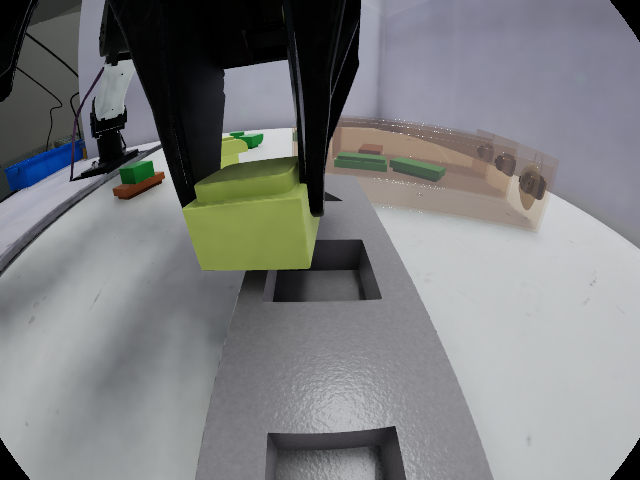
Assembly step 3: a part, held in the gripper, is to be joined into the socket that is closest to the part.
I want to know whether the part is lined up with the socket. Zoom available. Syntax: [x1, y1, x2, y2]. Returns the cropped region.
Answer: [100, 100, 470, 470]
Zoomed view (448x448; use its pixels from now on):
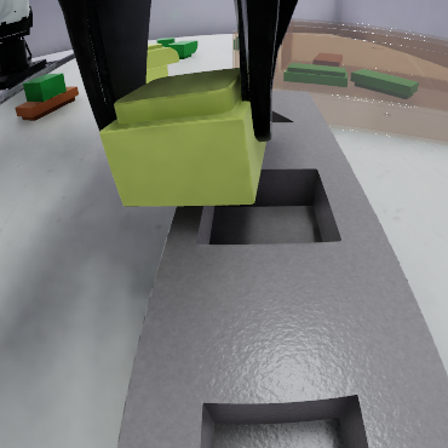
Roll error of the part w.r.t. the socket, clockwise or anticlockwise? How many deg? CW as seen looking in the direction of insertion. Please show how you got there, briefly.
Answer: Across its bottom, its midline runs from [147, 174] to [261, 169]
Matched to the socket, that would run from [145, 177] to [261, 165]
So it's rolled about 7° clockwise
Final answer: Clockwise, 7°
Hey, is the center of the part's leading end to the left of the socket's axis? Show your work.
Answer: Bottom at [201, 172], socket at [266, 200]
Gap along the axis ≈ 7.0 mm
Pushed straight in, it lands at [203, 194]
Its miss has a component of 62.9 px to the left
Scale that way ≈ 3.73 px/mm
Offset = 62.9 / 3.73 = 16.9 mm
Final answer: Yes
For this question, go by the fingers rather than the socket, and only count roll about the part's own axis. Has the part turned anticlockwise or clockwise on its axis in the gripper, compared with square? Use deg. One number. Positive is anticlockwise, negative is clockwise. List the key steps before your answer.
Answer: Across its bottom, its midline runs from [147, 174] to [261, 169]
Square in the fingers, that would run from [145, 177] to [261, 166]
So it's rolled about 5° clockwise
Final answer: -5
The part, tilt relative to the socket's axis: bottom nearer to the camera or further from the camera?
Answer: Nearer
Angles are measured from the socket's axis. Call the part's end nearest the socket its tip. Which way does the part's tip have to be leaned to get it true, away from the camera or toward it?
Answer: Away
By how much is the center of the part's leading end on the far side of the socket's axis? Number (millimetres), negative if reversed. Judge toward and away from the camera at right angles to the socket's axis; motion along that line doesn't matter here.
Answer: +4.5
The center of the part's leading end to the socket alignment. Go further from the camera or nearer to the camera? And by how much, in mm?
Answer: Nearer, 4.5 mm
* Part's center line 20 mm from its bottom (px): [186, 98]
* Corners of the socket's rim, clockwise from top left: [211, 169], [317, 168], [342, 241], [195, 244]
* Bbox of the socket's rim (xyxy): [195, 168, 342, 244]
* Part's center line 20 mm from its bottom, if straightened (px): [194, 98]
